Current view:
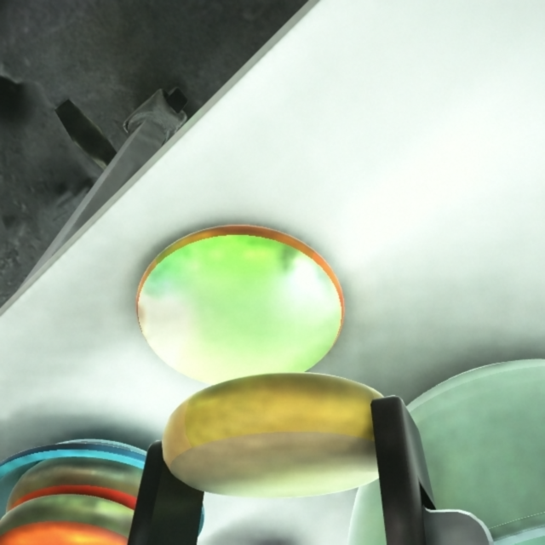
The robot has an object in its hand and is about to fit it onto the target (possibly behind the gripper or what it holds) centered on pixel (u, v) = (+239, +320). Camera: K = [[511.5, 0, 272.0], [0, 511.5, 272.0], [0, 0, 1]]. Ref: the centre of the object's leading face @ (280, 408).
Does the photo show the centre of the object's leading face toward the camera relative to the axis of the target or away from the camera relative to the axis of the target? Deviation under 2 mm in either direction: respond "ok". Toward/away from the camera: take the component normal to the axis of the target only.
ok

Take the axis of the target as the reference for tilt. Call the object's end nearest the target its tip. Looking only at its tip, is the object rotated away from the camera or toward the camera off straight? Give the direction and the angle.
Toward the camera, 20°

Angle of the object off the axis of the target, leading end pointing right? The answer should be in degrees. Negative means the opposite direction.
-2

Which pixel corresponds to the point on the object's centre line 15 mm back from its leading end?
(283, 462)

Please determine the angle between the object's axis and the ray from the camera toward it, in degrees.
69°

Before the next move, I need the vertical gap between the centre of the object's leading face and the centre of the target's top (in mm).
39.7 mm

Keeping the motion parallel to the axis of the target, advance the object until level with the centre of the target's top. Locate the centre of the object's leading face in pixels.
(278, 320)

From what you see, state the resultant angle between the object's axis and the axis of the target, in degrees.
21°

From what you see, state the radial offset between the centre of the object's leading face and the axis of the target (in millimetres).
13.5 mm
